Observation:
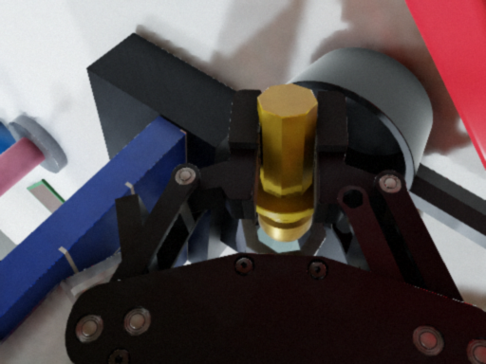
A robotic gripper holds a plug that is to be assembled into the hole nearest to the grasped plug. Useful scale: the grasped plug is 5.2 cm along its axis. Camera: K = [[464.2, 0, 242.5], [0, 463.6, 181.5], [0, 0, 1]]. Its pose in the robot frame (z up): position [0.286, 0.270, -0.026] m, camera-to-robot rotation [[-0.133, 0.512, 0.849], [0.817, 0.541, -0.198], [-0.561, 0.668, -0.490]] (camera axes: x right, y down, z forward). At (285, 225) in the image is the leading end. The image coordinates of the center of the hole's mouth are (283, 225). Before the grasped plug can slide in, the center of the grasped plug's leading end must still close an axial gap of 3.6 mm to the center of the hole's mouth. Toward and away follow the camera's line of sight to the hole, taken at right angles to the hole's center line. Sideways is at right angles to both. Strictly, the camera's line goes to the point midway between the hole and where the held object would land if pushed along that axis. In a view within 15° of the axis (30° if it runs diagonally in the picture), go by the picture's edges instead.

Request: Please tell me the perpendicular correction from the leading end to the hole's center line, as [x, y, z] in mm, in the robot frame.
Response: [0.0, -1.0, -1.8]

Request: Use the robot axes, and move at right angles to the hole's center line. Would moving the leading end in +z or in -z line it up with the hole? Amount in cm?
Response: -z, 0.18 cm

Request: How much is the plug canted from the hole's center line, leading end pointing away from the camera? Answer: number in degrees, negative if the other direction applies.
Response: -9

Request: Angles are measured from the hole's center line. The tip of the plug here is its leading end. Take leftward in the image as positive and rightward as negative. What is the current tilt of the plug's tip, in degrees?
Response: -12°

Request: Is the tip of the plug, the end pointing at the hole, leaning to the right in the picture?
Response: Yes

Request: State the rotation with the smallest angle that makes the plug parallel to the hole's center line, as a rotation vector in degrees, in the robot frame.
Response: [0, 6, -14]

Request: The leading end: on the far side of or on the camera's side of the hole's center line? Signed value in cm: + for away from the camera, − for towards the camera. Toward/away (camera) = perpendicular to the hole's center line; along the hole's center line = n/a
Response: -0.20

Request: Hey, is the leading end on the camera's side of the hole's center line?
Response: Yes

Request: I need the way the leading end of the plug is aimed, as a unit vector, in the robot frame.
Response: [0.95, 0.29, 0.10]

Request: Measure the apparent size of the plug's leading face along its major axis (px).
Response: 47 px

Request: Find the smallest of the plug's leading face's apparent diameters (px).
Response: 35 px

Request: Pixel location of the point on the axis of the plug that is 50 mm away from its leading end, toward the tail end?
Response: (286, 105)

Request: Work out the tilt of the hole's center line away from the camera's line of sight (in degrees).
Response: 29 degrees

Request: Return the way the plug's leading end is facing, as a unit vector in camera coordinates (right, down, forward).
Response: [0.05, 0.71, 0.70]

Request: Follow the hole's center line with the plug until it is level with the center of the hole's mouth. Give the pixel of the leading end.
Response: (283, 230)

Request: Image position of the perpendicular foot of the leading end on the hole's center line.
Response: (285, 220)

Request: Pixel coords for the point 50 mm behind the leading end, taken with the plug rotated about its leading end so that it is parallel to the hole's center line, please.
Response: (318, 135)
